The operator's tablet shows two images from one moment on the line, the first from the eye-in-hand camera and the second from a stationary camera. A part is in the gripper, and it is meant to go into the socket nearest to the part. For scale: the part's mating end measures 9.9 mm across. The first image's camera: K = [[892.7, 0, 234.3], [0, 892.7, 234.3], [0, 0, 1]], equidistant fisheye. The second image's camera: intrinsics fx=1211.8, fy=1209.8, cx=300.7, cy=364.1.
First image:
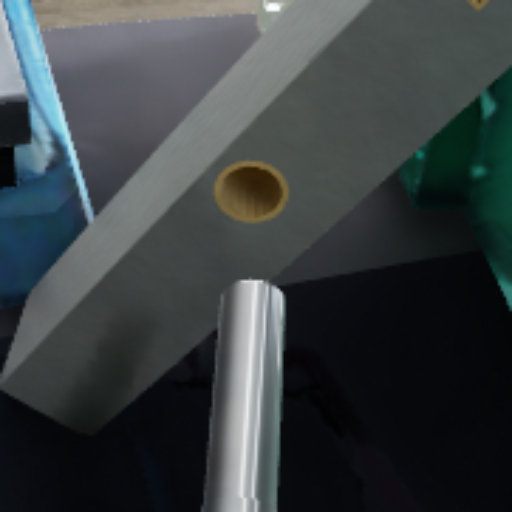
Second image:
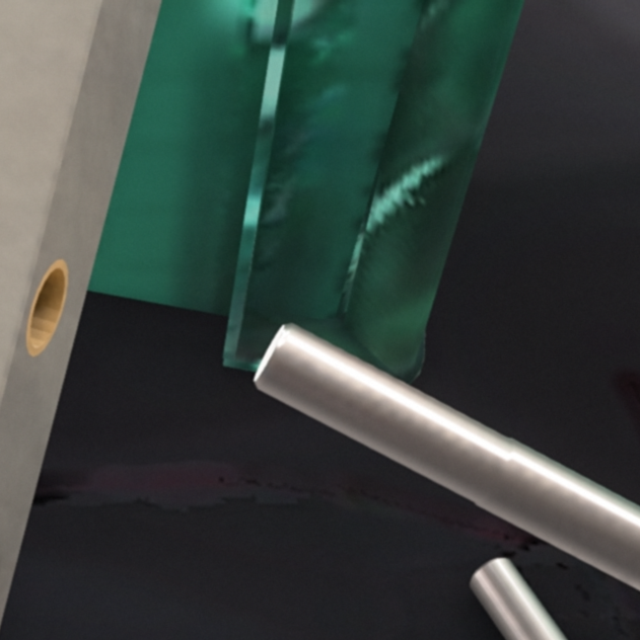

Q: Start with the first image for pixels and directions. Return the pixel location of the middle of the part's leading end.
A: [253, 294]
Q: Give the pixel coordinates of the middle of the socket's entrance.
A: [251, 192]
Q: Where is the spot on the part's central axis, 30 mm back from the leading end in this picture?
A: [241, 476]
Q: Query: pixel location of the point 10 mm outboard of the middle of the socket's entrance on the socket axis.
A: [248, 225]
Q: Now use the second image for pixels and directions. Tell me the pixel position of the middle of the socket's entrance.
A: [47, 308]
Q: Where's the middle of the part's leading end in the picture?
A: [268, 352]
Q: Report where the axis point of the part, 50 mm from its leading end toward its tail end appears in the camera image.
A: [585, 519]
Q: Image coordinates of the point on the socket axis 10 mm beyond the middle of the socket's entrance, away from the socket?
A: [116, 328]
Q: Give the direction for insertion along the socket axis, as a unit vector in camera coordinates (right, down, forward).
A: [-0.95, -0.29, 0.09]
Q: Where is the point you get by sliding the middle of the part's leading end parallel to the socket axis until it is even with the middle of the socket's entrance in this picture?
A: [52, 287]
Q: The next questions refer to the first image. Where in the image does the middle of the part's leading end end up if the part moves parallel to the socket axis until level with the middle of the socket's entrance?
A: [261, 182]
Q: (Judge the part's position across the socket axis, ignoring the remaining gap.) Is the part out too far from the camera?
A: No
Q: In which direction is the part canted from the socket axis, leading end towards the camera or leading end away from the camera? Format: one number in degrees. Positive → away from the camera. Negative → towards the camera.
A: -16
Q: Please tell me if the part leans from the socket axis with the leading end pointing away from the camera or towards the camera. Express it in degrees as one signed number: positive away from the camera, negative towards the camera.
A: -16
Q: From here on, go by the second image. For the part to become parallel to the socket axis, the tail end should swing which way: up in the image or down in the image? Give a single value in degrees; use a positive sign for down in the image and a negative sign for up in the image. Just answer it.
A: -11
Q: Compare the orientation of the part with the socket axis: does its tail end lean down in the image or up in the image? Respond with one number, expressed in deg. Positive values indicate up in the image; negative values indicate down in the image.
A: -11
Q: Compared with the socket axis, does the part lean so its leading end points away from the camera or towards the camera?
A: Towards
